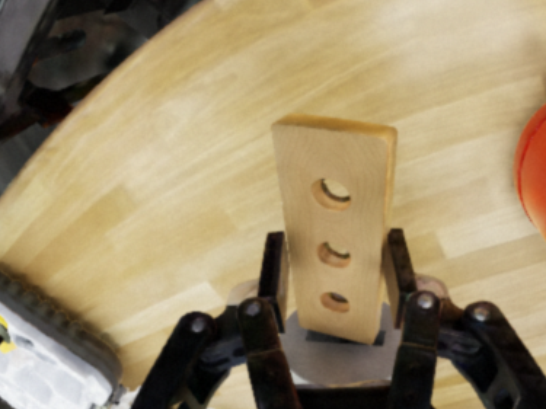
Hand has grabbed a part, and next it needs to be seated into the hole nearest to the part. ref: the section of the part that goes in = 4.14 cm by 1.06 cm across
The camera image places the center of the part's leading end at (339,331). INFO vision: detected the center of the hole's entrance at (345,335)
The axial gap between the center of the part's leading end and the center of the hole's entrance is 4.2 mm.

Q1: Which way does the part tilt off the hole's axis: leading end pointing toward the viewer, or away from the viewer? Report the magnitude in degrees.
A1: away, 8 degrees
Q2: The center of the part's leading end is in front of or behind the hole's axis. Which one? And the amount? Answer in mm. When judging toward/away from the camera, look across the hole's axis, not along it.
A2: in front, 0.5 mm
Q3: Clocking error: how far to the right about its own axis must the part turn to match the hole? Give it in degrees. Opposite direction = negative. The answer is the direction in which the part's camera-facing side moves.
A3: +11
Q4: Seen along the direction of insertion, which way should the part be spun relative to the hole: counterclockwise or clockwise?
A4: It should be spun counterclockwise.
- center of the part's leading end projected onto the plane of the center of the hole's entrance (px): (339,336)
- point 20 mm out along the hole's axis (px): (345,308)
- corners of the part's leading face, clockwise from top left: (307,315), (378,332), (373,347), (300,329)
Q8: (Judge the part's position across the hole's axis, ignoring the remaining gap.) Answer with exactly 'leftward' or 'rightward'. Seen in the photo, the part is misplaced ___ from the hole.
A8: leftward
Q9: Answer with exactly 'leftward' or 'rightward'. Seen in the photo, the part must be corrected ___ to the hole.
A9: rightward
